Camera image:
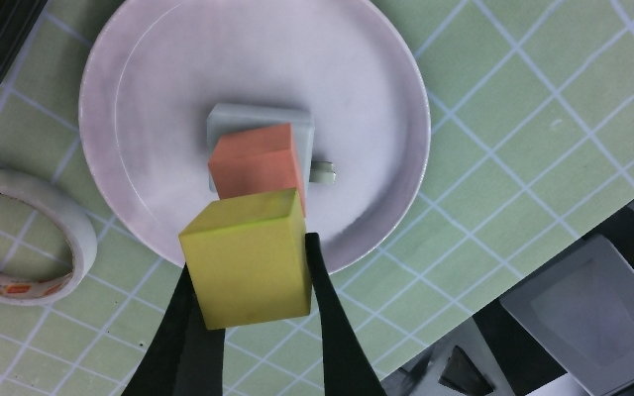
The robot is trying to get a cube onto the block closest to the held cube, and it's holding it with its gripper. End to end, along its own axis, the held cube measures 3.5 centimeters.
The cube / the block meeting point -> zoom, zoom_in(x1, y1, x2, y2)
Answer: zoom_in(150, 40, 450, 340)
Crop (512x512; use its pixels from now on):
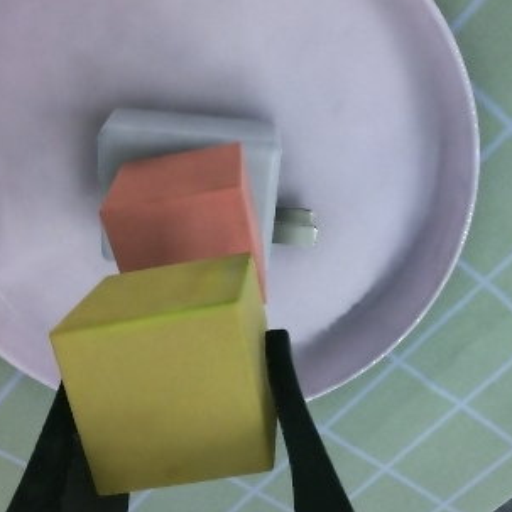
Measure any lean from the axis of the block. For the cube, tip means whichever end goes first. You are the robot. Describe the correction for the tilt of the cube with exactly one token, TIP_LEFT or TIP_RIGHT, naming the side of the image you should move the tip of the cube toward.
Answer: TIP_LEFT
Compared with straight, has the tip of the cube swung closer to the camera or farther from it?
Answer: farther
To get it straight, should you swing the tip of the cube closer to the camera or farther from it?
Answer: closer
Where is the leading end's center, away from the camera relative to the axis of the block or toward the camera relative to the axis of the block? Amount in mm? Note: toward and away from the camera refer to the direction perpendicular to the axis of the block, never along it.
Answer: 6.5 mm away
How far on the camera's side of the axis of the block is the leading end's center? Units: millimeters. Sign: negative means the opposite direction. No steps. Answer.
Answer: -6.5
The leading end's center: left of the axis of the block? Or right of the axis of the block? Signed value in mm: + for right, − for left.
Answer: +4.4
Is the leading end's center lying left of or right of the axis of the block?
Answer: right
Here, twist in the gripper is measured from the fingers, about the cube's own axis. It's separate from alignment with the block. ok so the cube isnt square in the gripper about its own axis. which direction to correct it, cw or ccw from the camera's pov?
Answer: cw
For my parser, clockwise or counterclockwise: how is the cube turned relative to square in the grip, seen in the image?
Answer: counterclockwise
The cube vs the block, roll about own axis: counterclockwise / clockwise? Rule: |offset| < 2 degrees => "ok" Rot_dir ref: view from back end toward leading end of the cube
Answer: ok
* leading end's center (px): [194, 332]
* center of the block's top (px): [186, 261]
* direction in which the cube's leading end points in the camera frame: [0.02, -0.28, 0.96]
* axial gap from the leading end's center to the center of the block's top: 21.6 mm
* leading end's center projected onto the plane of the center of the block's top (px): [200, 285]
